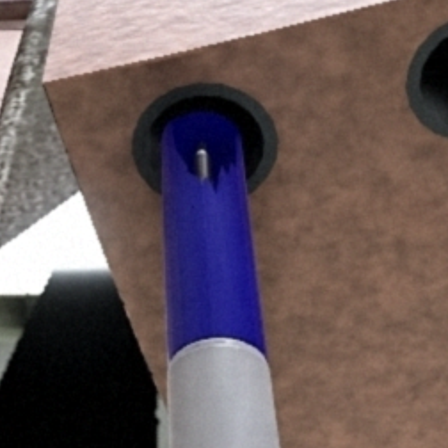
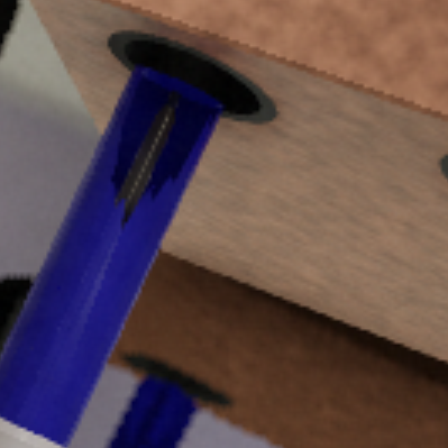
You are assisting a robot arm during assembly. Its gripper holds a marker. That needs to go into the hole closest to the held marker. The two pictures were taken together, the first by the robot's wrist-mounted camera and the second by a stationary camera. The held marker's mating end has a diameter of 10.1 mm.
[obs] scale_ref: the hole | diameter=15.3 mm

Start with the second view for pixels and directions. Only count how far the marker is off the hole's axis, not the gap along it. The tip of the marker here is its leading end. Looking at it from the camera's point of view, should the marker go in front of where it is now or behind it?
behind

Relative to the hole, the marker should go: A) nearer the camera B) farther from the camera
B

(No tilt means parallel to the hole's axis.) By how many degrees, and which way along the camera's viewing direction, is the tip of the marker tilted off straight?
8° toward the camera

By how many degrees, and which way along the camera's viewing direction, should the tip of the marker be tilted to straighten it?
8° away from the camera

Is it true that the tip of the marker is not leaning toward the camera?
No

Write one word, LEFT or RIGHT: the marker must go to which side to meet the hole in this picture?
RIGHT
